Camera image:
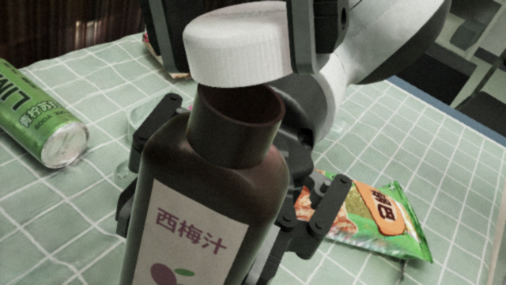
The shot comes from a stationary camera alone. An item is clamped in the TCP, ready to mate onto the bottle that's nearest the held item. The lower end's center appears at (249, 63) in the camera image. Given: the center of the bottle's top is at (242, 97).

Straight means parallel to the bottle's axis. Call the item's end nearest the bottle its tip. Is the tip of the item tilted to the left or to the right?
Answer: The tip is tilted to the right.
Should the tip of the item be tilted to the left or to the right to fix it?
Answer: The tip should be tilted to the left.
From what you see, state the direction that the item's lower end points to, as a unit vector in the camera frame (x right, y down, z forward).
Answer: [0.16, 0.85, 0.50]
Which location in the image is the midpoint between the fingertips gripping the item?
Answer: (245, 50)
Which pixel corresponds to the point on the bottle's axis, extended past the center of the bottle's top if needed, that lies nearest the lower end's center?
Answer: (254, 61)
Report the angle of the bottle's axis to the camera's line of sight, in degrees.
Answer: 58 deg
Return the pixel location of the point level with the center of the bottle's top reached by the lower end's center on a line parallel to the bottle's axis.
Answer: (237, 99)
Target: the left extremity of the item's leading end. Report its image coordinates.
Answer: (192, 69)
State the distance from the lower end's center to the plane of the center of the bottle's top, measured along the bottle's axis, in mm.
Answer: 15.8 mm
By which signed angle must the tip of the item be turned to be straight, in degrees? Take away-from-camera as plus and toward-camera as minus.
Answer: +5°
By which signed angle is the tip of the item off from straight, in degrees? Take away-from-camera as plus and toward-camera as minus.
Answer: -5°
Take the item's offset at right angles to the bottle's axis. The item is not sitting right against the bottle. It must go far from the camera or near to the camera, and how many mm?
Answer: Far from the camera, by 2.4 mm.
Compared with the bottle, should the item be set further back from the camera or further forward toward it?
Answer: Further back
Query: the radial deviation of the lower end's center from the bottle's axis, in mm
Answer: 2.8 mm
